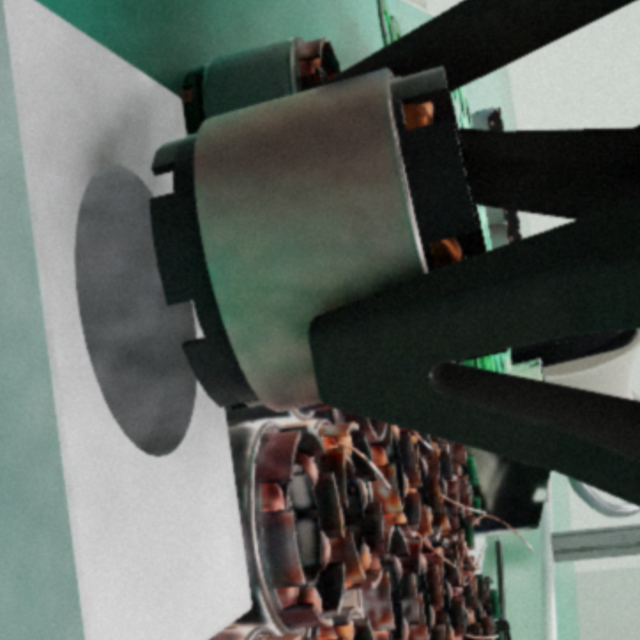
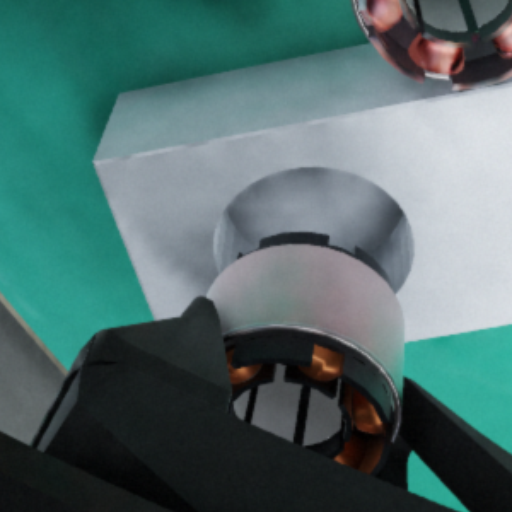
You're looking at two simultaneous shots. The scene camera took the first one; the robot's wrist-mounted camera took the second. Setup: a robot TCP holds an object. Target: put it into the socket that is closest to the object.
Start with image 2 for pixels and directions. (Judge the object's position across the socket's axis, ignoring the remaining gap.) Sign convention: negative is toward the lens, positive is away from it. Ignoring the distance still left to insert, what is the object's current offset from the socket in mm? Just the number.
6
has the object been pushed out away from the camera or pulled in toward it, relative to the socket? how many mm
pushed out away from the camera, 6 mm
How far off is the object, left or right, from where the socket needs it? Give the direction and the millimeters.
1 mm left
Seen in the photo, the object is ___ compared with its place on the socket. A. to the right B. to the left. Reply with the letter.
B
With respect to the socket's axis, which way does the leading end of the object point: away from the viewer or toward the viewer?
Away
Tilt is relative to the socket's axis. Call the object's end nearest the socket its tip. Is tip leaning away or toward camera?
away
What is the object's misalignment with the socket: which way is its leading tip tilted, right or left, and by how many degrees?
Right, 4 degrees
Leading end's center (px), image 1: (202, 277)
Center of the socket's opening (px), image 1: (143, 310)
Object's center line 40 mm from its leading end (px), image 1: (469, 211)
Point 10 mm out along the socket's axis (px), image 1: (202, 299)
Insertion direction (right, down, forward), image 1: [-0.94, 0.15, 0.29]
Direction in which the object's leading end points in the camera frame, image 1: [-0.95, 0.21, 0.24]
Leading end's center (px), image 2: (306, 306)
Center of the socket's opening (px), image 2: (313, 252)
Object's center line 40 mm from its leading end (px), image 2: (285, 433)
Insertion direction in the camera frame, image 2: [0.08, -0.49, 0.87]
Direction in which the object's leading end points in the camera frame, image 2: [0.15, -0.46, 0.88]
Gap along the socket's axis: 12 mm
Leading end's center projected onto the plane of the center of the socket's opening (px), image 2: (307, 272)
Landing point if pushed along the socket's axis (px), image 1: (126, 290)
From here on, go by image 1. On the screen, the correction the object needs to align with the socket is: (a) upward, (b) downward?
(b) downward
